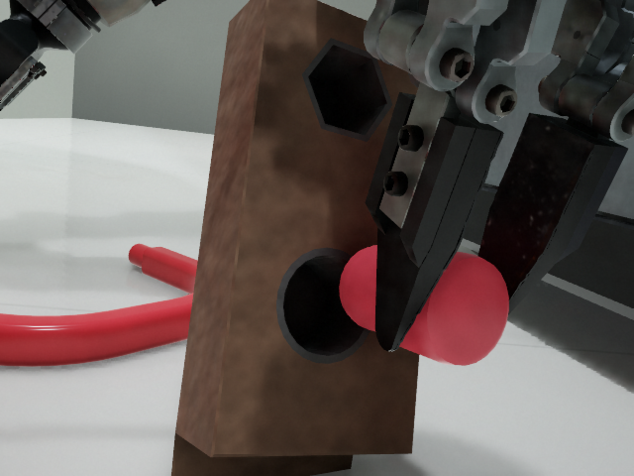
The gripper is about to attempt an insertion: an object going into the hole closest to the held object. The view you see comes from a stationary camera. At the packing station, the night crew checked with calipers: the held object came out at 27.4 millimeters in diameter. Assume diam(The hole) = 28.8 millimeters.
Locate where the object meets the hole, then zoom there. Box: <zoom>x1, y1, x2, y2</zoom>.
<zoom>190, 116, 550, 476</zoom>
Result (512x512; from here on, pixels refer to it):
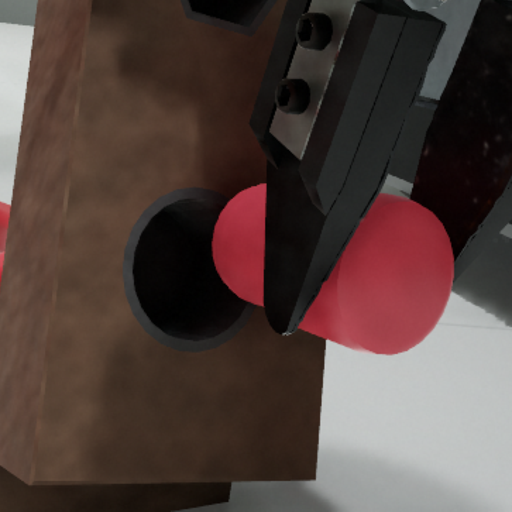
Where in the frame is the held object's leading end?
(260, 241)
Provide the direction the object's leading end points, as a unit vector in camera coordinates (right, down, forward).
[-0.49, -0.08, 0.87]
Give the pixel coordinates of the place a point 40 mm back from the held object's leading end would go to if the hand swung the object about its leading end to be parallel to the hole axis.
(398, 239)
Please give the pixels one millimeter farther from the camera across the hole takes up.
4.2
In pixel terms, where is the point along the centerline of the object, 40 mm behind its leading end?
(396, 278)
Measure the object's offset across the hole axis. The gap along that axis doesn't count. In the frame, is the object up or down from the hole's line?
It's up from the line in the frame.
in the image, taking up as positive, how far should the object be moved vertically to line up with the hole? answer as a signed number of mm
-5.8 mm
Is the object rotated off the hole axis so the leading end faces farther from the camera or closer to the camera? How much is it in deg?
0°
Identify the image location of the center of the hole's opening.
(196, 269)
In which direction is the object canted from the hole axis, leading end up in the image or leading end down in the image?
up
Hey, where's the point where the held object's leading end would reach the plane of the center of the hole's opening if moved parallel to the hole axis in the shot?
(251, 241)
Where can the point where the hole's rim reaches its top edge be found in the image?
(197, 197)
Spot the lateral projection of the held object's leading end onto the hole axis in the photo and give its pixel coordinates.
(204, 269)
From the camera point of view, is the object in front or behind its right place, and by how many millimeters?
Behind, 13.5 mm
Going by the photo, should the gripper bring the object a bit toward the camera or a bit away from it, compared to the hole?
A bit toward the camera, 13.5 mm.
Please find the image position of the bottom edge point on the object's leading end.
(255, 297)
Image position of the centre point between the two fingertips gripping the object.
(338, 322)
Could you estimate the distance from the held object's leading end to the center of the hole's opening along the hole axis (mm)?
3.3 mm
